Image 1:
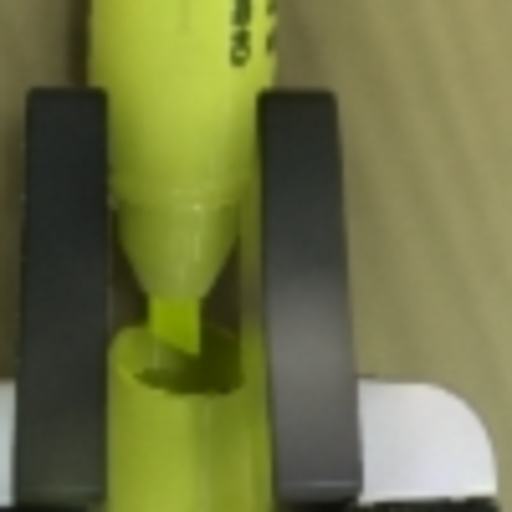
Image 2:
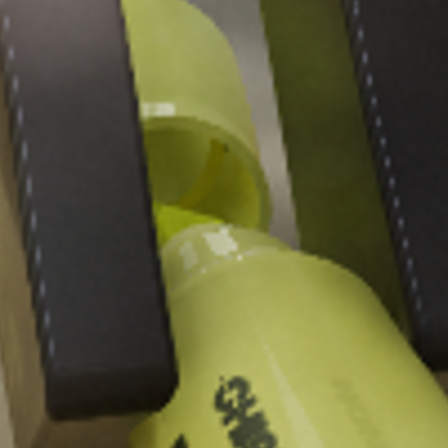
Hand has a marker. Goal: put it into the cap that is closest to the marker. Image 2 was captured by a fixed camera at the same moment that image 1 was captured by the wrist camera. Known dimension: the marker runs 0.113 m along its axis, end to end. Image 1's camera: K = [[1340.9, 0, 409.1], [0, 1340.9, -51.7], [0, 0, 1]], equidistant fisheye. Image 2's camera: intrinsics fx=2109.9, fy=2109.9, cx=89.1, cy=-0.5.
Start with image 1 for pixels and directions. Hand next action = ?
Tilt the marker's rear end 4° to the right, pivoting on its leading end. Then slide it straight in.

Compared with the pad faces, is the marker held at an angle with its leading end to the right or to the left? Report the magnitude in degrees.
0°

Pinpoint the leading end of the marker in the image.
[183, 349]

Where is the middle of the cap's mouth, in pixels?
[182, 356]

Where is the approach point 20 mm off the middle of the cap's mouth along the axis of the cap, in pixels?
[199, 183]

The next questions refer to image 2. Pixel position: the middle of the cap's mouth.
[164, 216]

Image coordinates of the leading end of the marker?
[165, 221]

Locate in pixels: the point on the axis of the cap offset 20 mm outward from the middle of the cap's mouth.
[214, 355]

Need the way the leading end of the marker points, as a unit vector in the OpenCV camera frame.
[-0.17, -0.32, 0.93]

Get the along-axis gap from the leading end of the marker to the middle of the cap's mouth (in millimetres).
1.0

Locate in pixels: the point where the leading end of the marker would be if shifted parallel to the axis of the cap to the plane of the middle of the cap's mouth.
[163, 215]

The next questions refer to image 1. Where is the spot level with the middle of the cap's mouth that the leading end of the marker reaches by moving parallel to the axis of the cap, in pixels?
[183, 357]
